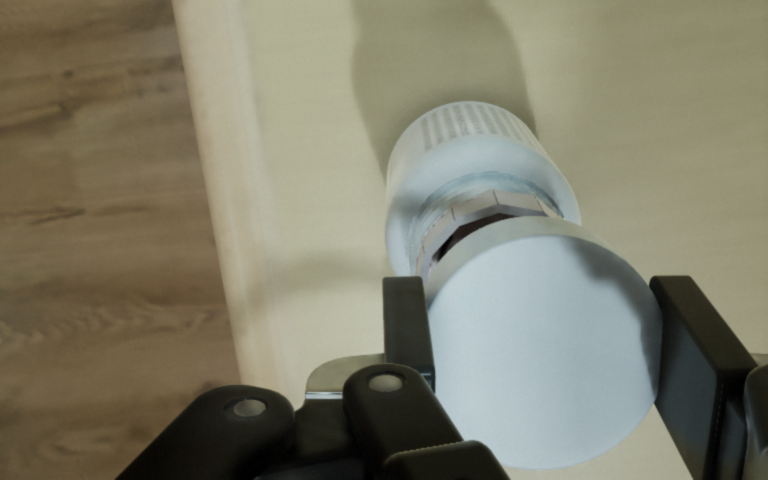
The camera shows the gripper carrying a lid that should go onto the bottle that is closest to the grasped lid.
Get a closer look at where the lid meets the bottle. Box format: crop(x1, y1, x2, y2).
crop(330, 120, 690, 480)
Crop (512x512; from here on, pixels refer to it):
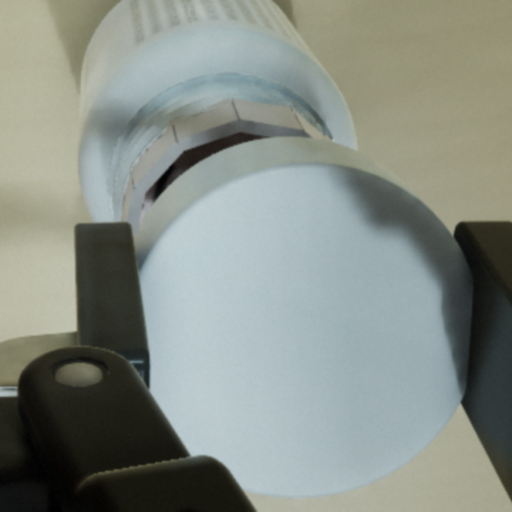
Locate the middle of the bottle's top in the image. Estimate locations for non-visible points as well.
[245, 237]
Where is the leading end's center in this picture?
[283, 295]
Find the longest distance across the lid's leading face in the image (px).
327 px
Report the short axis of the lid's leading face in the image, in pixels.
308 px
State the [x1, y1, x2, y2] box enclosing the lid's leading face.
[121, 135, 446, 446]
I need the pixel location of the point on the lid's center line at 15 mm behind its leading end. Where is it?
[301, 332]
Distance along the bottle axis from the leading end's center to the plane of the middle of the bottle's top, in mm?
25.4 mm
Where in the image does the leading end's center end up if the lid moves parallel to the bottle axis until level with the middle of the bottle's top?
[259, 228]
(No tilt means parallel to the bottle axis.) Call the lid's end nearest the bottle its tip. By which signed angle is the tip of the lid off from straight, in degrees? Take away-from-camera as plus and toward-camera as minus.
+6°
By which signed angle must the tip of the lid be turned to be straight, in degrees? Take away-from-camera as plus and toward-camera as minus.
-6°
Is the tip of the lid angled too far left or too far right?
Too far left
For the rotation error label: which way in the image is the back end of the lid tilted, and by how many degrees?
Right, 2°
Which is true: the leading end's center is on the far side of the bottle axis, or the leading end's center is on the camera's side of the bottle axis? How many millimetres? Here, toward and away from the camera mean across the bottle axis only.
camera's side, 0.6 mm
